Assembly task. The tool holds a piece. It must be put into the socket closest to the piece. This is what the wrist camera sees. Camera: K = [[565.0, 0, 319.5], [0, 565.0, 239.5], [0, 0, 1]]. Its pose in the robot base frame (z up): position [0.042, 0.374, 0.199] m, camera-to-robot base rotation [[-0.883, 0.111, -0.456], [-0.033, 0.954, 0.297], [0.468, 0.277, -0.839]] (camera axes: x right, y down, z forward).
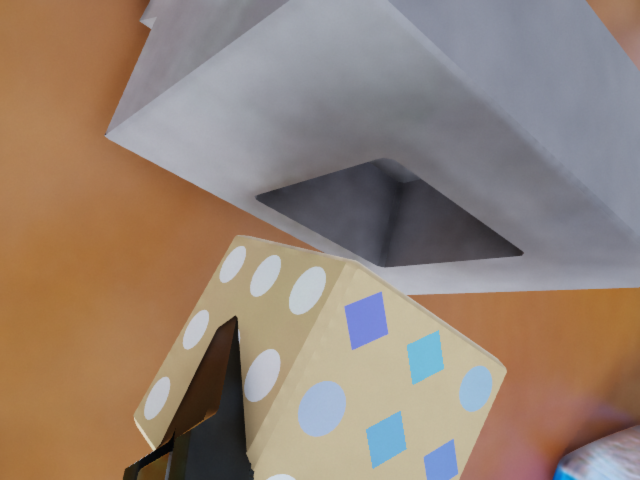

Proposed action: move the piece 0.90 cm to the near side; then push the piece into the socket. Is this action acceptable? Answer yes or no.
No. That move goes the wrong way. Tilt the piece's rear end 13° right and 6° to the near side, pivoting on its leading end. Shift the piece 0.90 cm to the far side. Then push it straight in.
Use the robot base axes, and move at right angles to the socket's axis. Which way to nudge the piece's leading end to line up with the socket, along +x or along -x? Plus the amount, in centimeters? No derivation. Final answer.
-x, 0.39 cm
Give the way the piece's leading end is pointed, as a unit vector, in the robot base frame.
[-0.59, -0.79, -0.18]
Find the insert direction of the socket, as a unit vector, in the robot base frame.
[-0.47, -0.78, -0.40]
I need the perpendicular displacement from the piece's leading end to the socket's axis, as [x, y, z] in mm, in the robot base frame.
[-3.9, 5.5, -6.0]
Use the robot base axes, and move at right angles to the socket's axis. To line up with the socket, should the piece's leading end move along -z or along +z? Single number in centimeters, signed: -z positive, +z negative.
0.60
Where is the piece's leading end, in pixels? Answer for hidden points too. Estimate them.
[366, 293]
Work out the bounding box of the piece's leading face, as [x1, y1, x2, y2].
[236, 229, 513, 366]
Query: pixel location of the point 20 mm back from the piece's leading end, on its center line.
[328, 368]
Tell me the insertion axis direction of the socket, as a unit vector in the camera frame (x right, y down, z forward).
[0.25, -0.91, 0.32]
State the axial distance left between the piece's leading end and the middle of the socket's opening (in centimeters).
2.22 cm
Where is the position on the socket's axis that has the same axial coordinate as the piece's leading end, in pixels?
[365, 302]
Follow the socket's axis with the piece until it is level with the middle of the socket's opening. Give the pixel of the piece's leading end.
[385, 211]
